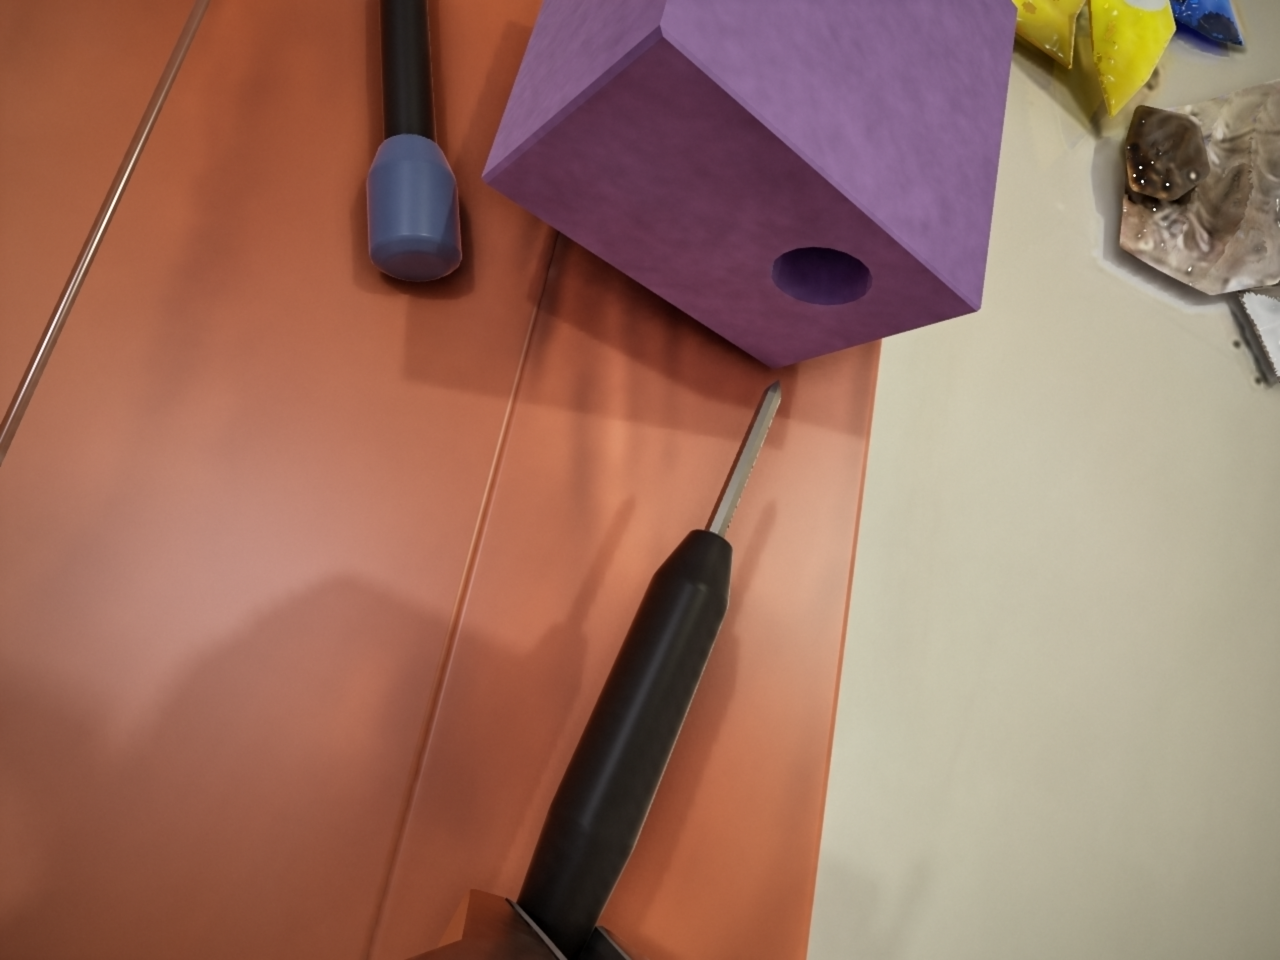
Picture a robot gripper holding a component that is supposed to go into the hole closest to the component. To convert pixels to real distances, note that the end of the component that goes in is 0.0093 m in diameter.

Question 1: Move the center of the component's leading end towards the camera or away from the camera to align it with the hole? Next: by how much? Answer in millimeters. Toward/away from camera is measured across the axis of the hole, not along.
1.4 mm away
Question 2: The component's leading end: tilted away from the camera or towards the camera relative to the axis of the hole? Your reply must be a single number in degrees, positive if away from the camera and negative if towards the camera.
4
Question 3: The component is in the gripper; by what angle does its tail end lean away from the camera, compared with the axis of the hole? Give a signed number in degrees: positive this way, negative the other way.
-4
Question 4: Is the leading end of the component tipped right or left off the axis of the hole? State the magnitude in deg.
10 degrees right
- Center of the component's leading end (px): [779, 379]
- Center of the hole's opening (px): [820, 277]
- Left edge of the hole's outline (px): [770, 269]
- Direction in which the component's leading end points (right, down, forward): [0.40, -0.86, 0.32]
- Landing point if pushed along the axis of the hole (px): [801, 268]
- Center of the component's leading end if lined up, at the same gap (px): [799, 387]
